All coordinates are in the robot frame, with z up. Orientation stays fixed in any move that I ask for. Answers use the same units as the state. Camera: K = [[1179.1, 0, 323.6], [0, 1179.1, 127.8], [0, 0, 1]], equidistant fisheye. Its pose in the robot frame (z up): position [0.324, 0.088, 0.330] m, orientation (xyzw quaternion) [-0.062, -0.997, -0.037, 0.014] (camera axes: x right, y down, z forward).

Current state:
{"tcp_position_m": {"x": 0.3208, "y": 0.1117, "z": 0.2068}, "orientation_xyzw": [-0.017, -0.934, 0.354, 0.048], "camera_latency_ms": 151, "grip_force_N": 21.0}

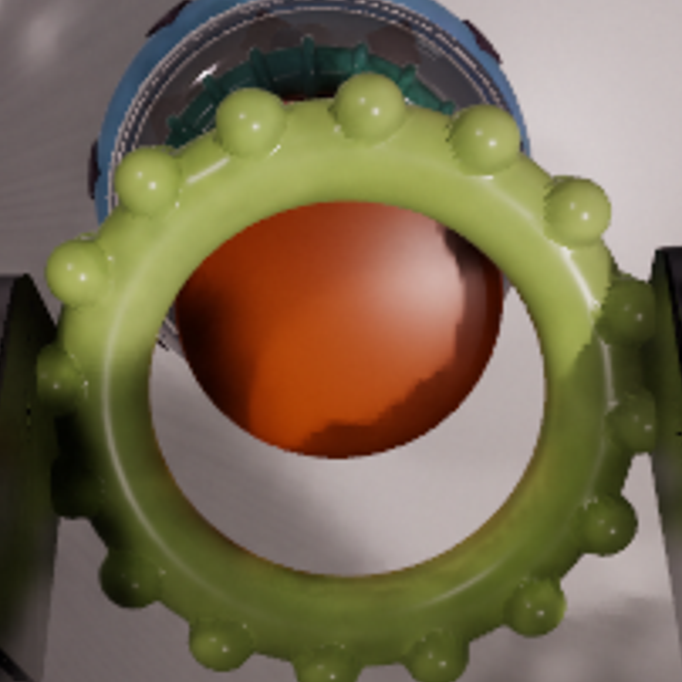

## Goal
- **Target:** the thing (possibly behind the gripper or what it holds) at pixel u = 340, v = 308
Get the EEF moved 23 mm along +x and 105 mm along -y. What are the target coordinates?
{"x": 0.3438, "y": 0.0067, "z": 0.2068}
